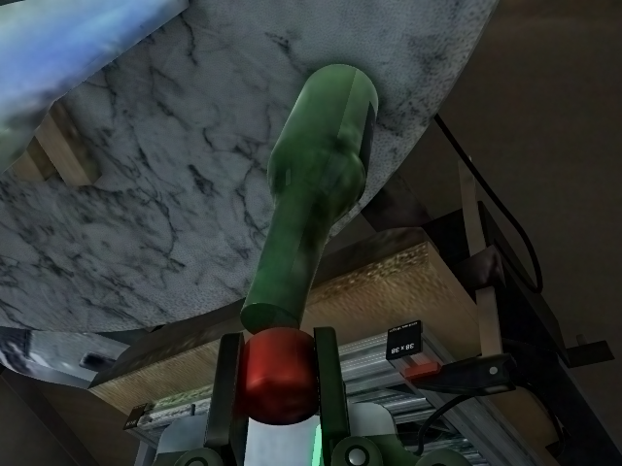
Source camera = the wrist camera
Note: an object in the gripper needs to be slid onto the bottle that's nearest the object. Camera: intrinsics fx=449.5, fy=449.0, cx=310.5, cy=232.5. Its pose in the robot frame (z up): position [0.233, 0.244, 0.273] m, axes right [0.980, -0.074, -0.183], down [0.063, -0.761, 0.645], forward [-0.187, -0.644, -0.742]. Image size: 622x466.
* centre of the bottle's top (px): [269, 323]
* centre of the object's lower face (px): [281, 352]
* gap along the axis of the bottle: 11.1 mm
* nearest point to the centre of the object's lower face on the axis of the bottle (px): [260, 350]
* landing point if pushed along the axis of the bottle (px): [289, 325]
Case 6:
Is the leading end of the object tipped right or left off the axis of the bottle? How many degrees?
left, 12°
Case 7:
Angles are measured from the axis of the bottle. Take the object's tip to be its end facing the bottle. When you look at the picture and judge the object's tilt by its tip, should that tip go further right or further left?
The tip should go further right.
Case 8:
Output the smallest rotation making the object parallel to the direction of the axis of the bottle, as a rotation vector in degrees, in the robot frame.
[3, -14, 0]
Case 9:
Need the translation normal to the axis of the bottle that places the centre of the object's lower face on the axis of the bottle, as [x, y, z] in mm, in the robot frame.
[-7.0, -0.1, 0.0]
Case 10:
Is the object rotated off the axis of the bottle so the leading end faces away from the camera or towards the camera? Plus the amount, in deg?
away, 8°
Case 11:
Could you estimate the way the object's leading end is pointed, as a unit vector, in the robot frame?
[-0.24, -0.06, -0.97]
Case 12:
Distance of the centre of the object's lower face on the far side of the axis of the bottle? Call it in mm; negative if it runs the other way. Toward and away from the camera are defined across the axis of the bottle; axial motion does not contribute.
-2.2
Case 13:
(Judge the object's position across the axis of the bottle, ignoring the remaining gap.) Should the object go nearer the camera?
No
